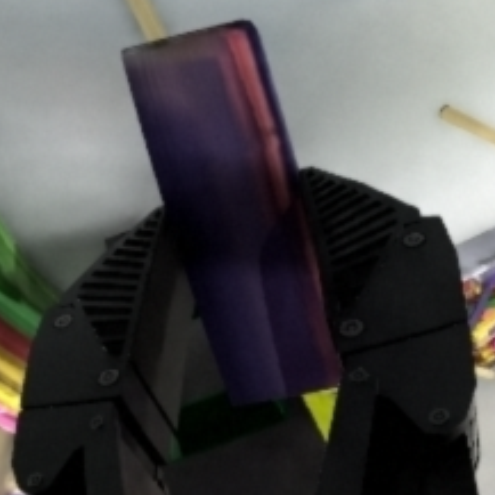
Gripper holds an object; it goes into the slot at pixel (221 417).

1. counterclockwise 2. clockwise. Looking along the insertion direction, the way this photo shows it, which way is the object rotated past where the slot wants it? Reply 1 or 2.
2
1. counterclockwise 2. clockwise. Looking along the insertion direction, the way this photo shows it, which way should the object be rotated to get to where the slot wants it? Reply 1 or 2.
1
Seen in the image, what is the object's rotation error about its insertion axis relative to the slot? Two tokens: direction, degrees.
clockwise 16
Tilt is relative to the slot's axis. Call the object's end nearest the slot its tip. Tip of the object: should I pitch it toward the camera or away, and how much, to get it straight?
Away, 13°
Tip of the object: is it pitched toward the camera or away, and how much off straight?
Toward, 13°
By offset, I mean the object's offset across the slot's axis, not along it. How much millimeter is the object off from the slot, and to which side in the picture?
28.7 mm to the right
